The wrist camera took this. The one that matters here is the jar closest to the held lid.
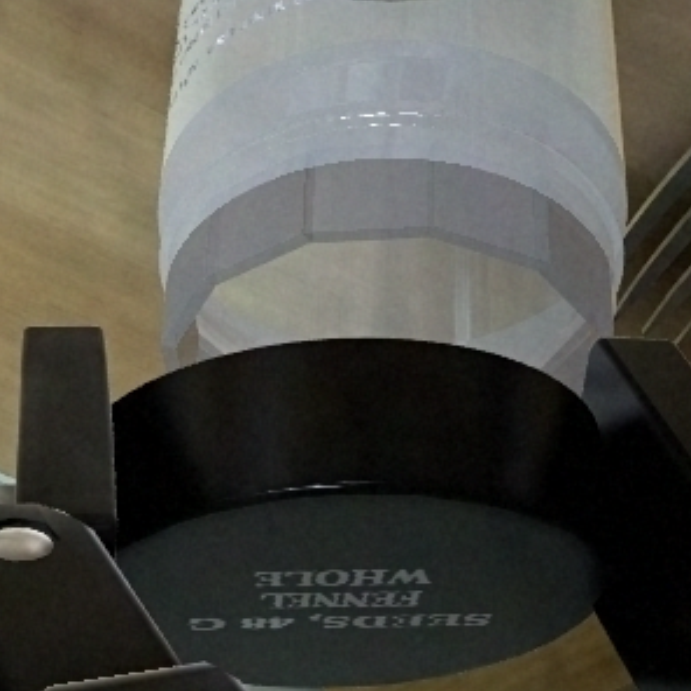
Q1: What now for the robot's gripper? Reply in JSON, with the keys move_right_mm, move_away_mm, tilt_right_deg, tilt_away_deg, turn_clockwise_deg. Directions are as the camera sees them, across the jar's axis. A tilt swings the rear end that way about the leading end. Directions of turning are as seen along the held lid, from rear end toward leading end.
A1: {"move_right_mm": 4.6, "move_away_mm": -2.4, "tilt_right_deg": -5, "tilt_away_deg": -8, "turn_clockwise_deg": 0}
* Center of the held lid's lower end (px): (331, 465)
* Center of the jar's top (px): (384, 373)
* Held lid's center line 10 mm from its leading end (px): (337, 567)
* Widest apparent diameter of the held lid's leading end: 527 px
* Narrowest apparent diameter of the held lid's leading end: 228 px
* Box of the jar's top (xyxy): [164, 227, 614, 494]
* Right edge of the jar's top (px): (614, 378)
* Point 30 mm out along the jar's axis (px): (379, 662)
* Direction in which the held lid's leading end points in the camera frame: [0.01, -0.89, 0.46]
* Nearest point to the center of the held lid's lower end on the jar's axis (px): (383, 451)
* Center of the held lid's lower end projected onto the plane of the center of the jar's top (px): (334, 387)
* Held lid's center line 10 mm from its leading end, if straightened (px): (327, 559)
